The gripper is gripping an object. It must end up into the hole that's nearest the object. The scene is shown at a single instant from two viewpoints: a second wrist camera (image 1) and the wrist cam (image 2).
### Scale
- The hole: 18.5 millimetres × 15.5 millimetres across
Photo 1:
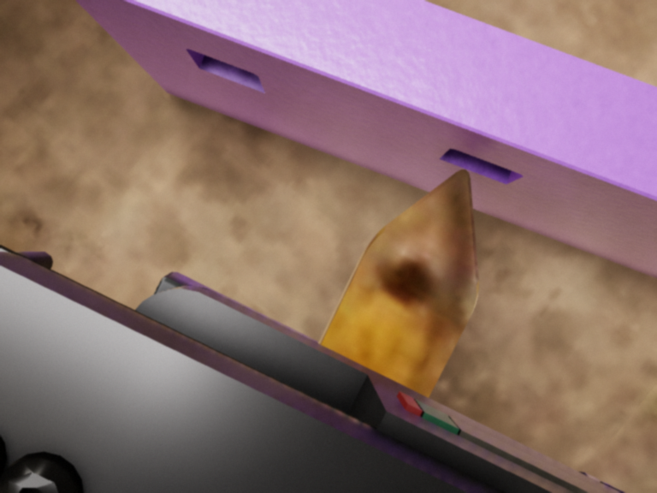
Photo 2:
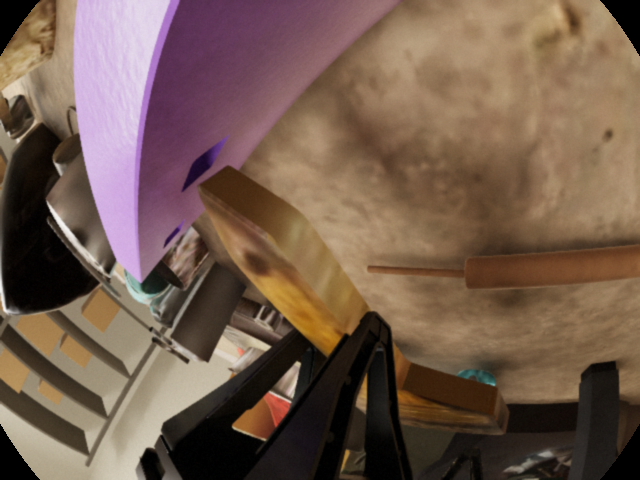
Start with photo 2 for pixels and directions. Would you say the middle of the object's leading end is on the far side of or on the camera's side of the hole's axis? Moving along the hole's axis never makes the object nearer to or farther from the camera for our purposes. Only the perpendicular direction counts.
Far side
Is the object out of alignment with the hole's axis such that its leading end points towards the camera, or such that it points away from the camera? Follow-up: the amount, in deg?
0°
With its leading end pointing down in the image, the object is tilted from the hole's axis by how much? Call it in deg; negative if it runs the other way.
-9
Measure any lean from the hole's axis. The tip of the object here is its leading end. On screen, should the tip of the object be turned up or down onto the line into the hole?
down
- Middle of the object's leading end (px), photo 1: [459, 176]
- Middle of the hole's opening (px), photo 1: [479, 167]
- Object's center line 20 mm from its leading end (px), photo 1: [426, 247]
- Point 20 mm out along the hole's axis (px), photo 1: [451, 242]
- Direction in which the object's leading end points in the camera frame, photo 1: [0.44, -0.89, 0.14]
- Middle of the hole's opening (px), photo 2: [203, 164]
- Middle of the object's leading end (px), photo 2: [211, 175]
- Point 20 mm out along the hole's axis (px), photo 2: [250, 209]
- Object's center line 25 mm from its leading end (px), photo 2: [260, 236]
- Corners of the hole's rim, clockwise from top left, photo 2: [193, 161], [230, 133], [211, 166], [180, 194]
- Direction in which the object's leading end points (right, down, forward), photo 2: [-0.58, -0.76, -0.31]
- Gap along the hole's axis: 3.5 mm
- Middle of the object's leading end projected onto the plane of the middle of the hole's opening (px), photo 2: [203, 167]
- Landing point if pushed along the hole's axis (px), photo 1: [464, 162]
